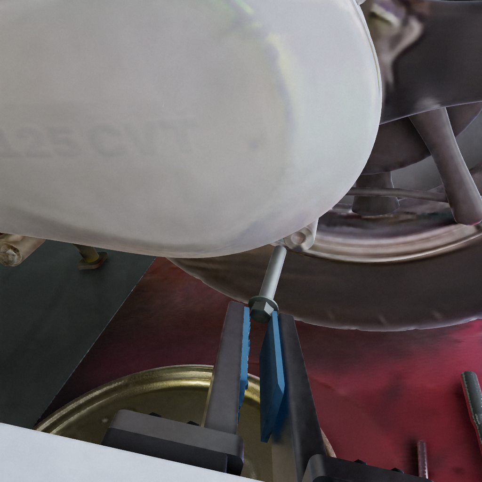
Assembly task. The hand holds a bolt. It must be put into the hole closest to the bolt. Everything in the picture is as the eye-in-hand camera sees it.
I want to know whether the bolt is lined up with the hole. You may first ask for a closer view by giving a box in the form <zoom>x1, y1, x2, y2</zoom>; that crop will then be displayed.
<zoom>210, 190, 330, 310</zoom>
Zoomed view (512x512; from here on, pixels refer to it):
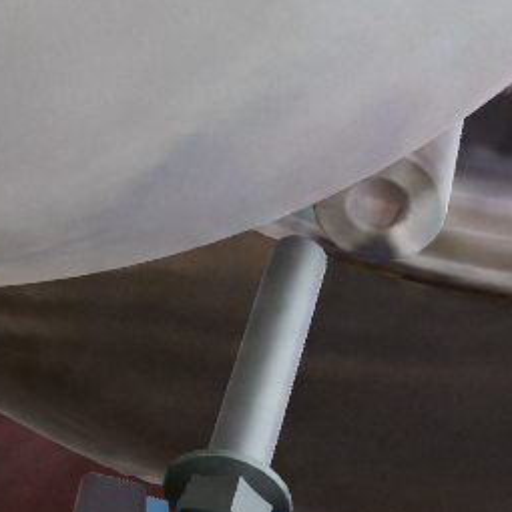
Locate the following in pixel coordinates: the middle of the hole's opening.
(378, 205)
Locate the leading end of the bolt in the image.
(299, 253)
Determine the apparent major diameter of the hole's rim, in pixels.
58
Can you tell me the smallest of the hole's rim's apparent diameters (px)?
50
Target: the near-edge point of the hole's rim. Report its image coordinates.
(384, 181)
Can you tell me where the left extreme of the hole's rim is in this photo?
(349, 199)
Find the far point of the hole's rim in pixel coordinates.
(372, 230)
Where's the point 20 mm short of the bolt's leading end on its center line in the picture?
(259, 387)
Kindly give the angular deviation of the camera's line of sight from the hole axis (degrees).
30
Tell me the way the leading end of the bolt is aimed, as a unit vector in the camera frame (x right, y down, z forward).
[0.26, -0.64, 0.72]
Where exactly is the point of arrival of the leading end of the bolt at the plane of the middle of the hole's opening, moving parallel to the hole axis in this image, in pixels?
(320, 176)
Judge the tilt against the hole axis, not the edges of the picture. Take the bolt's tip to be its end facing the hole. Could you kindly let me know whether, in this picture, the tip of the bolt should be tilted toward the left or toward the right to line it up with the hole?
The tip should be tilted toward the left.
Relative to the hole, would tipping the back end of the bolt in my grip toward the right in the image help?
Yes
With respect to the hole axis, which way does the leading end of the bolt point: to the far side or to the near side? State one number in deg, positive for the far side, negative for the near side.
-11
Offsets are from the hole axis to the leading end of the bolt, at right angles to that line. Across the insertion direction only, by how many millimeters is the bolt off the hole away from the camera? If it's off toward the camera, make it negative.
-2 mm
